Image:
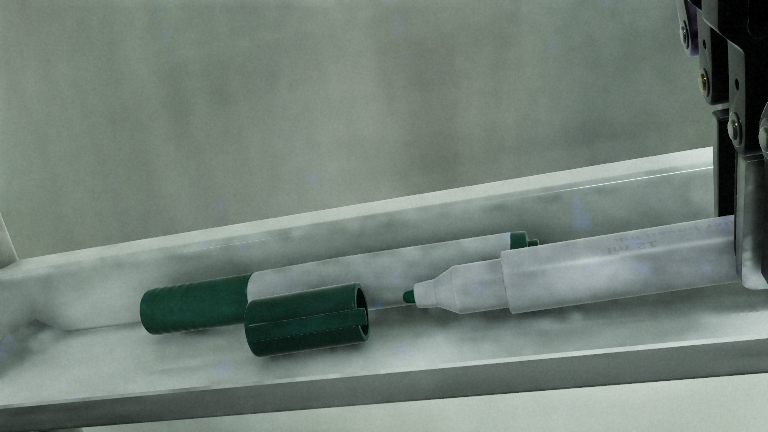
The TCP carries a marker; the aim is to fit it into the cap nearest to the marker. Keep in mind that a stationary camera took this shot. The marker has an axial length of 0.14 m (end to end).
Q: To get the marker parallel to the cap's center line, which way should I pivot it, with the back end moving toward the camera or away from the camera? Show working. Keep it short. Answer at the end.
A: If it were straight, the marker would be seen about 81° from end-on
It's seen about 76° from end-on
Its back end leans 81 - 76 = 5° toward the camera, so its leading end points away from the camera
Final answer: away
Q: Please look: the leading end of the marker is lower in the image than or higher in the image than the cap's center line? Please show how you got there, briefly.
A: Leading end at (403, 298), cap at (362, 311)
Gap along the axis ≈ 12.2 mm
Pushed straight in, it lands at (362, 304)
Its miss has a component of 7.1 px up in the image
Scale that way ≈ 3.46 px/mm
Offset = 7.1 / 3.46 = 2.1 mm
Final answer: higher
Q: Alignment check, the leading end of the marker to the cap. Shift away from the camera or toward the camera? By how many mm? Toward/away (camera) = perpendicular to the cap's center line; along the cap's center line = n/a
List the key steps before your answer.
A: Leading end at (403, 298), cap at (362, 311)
Gap along the axis ≈ 12.2 mm
Pushed straight in, it lands at (362, 304)
Its miss has a component of 0.9 px away from the camera
Scale that way ≈ 0.73 px/mm
Offset = 0.9 / 0.73 = 1.2 mm
Final answer: 1.2 mm toward
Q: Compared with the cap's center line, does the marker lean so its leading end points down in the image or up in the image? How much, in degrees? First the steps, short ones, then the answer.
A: Leading end at (403, 298)
50 mm back along its center line: (580, 271)
If it were straight, that would be at (578, 270)
The difference has a component of 1.6 px down in the image
At about 3.67 px/mm, that's 1.6 / 3.67 = 0.4 mm
Its back end leans asin(0.4 / 50) = 0° that way
Final answer: 0°
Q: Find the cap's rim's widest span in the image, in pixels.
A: 48
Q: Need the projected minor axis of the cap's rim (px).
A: 10
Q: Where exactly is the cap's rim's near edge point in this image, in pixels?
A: (357, 312)
